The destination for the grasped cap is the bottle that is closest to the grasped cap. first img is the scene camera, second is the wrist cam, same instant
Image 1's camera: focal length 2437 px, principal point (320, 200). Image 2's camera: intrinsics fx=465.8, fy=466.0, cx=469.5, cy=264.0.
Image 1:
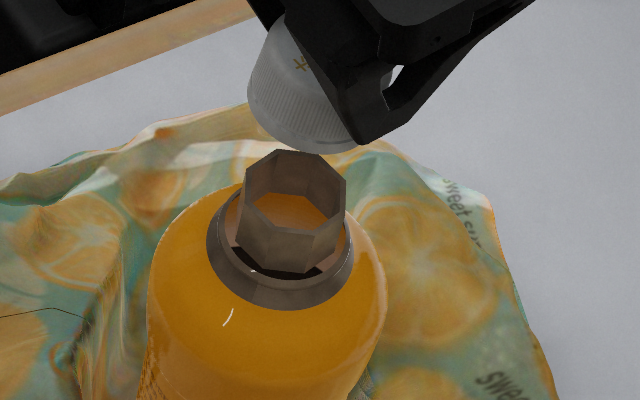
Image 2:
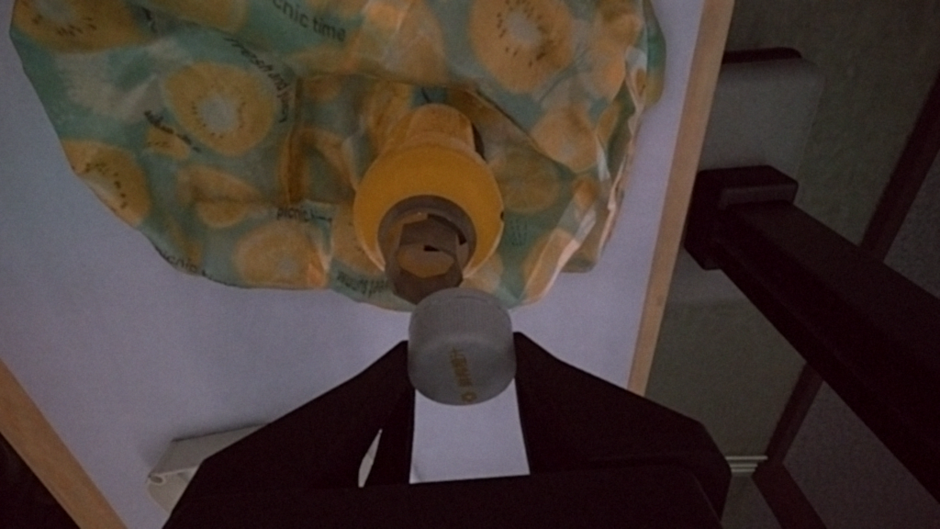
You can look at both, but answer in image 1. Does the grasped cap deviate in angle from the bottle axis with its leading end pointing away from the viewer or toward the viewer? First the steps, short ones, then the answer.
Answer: Leading end at (311, 104)
10 mm back along its center line: (322, 76)
If it were straight, that would be at (318, 78)
The difference has a component of 3.3 px away from the viewer
At about 3.35 px/mm, that's 3.3 / 3.35 = 1.0 mm
Its tail end leans asin(1.0 / 10) = 6° that way, so its leading end points toward the viewer
Answer: Toward
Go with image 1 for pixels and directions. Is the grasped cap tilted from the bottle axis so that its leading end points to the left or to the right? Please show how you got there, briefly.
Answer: Leading end at (311, 104)
10 mm back along its center line: (322, 76)
If it were straight, that would be at (318, 78)
The difference has a component of 3.2 px to the right
At about 4.33 px/mm, that's 3.2 / 4.33 = 0.7 mm
Its tail end leans asin(0.7 / 10) = 4° that way, so its leading end points to the left
Answer: Left
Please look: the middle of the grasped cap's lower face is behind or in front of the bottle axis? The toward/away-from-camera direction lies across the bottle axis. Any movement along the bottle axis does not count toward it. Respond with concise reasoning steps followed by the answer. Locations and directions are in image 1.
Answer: Image 1: leading end at (311, 104), bottle at (295, 191)
Image 2: leading end at (460, 324), bottle at (424, 275)
Let g be the gap along the axis, d the offset away from image 1's camera, and s the offset to the right in image 1
s ≈ -1.8 mm
In image 1 it looks 20.6 mm out along the axis: 0.6 g + 0.8 d = 20.6
In image 2 it looks 12.3 mm across the axis (right is positive): 0.82 d - 0.58 s = 12.3
Solving: g = 16.0 mm, d = 13.7 mm
Answer: Behind
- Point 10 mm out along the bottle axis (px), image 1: (302, 166)
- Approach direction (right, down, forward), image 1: [-0.16, 0.57, 0.80]
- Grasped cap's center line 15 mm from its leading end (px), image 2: (462, 363)
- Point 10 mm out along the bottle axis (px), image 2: (422, 292)
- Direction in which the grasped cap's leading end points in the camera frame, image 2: [-0.06, -0.62, 0.78]
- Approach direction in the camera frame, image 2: [-0.03, -0.52, 0.85]
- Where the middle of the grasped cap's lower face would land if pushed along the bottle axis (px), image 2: (459, 294)
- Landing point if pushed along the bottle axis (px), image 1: (300, 144)
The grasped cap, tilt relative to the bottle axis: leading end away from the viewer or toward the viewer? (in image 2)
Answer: Toward
